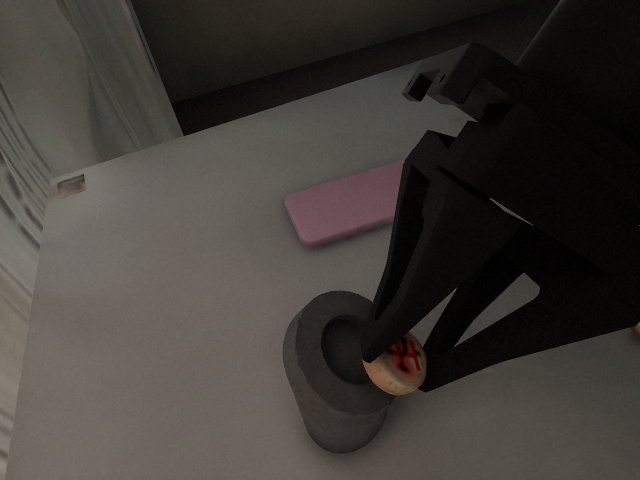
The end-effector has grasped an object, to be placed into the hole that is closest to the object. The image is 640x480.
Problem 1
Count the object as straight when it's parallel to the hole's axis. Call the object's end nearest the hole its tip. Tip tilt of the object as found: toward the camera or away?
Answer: As found, the tip is tilted 6° toward the camera.
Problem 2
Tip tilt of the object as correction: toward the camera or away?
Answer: As correction, the tip should be tilted 6° away from the camera.
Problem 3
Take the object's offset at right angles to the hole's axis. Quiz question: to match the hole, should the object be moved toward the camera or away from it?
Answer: Toward it
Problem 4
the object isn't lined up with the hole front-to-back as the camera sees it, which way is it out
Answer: back, away from the camera
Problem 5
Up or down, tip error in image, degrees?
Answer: Down 5°
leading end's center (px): (387,363)
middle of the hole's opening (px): (353,348)
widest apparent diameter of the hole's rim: 74 px
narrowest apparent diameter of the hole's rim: 58 px
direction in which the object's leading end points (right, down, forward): [-0.46, 0.59, 0.66]
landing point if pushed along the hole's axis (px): (372,371)
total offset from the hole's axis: 12.6 mm
